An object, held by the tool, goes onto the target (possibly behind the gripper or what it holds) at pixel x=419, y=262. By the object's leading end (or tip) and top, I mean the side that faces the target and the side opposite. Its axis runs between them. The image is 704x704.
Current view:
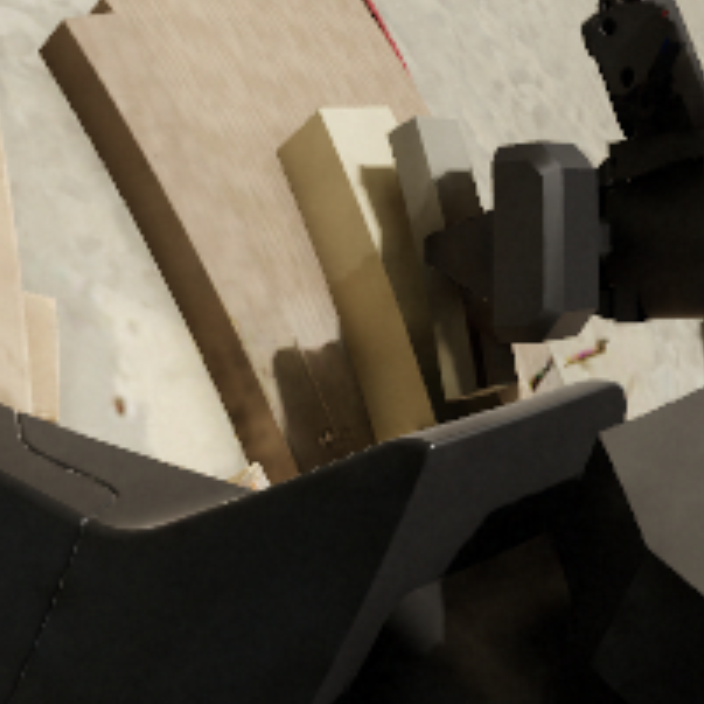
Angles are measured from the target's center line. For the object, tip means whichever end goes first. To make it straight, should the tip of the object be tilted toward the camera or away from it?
The tip should be tilted 2° away from the camera.

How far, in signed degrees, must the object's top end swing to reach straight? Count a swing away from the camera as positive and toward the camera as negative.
-2°

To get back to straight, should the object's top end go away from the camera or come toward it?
Toward

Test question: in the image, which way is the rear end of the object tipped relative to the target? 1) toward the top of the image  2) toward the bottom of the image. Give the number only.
2

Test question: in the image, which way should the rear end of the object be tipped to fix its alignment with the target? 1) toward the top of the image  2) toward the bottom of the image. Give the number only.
1

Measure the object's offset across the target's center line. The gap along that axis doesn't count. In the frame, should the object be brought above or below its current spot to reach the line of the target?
Above
